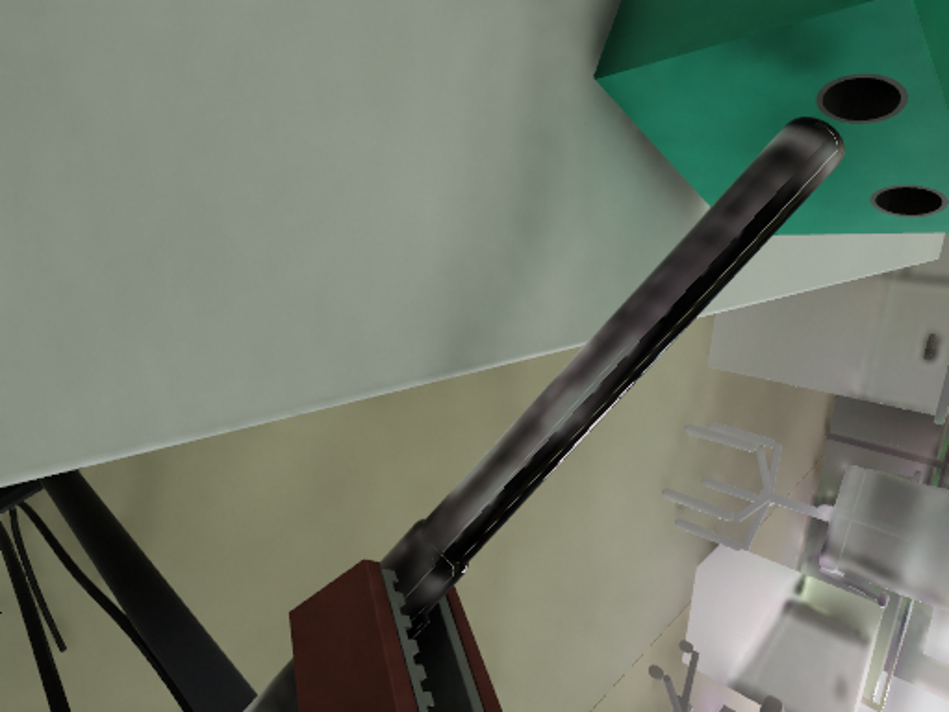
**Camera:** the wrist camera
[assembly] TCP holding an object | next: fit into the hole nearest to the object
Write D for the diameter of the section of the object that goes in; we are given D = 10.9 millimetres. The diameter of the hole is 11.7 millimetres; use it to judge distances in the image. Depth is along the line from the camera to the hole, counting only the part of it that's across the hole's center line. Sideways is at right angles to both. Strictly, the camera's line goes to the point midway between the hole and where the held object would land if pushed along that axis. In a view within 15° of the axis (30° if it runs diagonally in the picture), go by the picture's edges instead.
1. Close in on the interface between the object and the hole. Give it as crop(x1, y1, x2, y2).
crop(599, 10, 949, 360)
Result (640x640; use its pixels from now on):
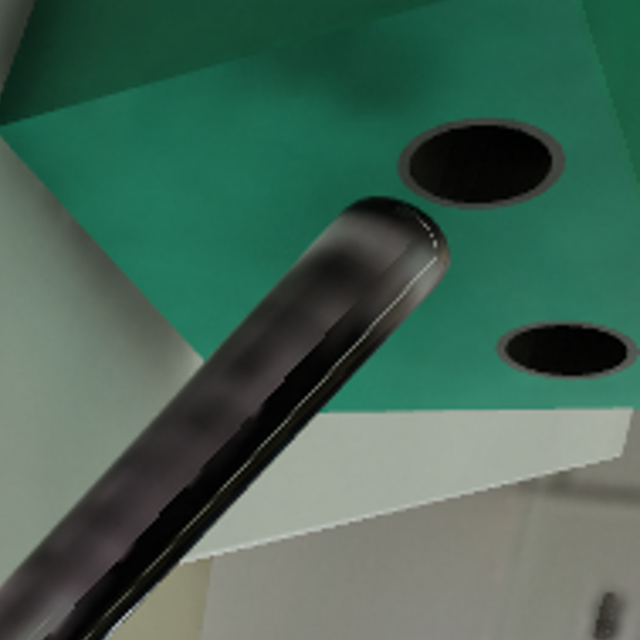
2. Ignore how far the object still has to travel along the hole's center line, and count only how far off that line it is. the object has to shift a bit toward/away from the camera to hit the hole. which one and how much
away, 5 mm
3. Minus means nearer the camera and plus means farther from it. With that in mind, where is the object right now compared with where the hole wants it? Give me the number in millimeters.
-5 mm
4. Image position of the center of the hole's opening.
(478, 166)
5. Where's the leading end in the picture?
(405, 230)
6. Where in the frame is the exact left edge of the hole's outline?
(409, 161)
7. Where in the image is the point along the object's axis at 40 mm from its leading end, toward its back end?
(105, 554)
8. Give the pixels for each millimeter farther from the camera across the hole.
7.0
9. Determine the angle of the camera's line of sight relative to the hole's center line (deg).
54 degrees
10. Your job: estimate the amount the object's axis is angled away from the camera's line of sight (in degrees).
61 degrees
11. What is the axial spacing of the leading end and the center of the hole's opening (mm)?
11 mm
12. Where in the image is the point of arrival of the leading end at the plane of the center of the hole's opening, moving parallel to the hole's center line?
(437, 129)
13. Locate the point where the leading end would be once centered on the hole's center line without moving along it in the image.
(447, 265)
